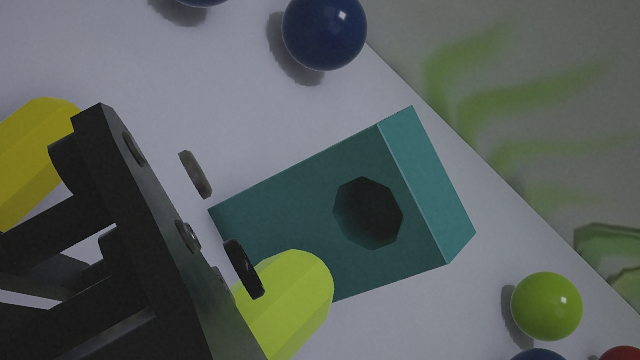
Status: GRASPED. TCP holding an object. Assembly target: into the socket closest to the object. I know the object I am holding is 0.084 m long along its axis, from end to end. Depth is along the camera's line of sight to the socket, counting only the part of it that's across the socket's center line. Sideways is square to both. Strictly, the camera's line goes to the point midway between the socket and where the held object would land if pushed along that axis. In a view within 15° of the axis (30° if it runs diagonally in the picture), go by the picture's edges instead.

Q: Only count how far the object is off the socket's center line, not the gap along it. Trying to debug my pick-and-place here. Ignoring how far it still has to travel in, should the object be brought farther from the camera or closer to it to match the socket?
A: Closer
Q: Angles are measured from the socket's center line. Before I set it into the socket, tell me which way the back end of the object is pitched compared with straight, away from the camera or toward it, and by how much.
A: Away from the camera by 3°
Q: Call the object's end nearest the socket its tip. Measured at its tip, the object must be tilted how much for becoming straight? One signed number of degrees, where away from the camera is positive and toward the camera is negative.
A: +3°
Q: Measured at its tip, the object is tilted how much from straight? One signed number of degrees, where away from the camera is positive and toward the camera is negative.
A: -3°
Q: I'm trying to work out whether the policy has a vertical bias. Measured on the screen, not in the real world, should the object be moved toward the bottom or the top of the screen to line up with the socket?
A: Top
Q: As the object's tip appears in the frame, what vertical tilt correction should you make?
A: Tip tilted down
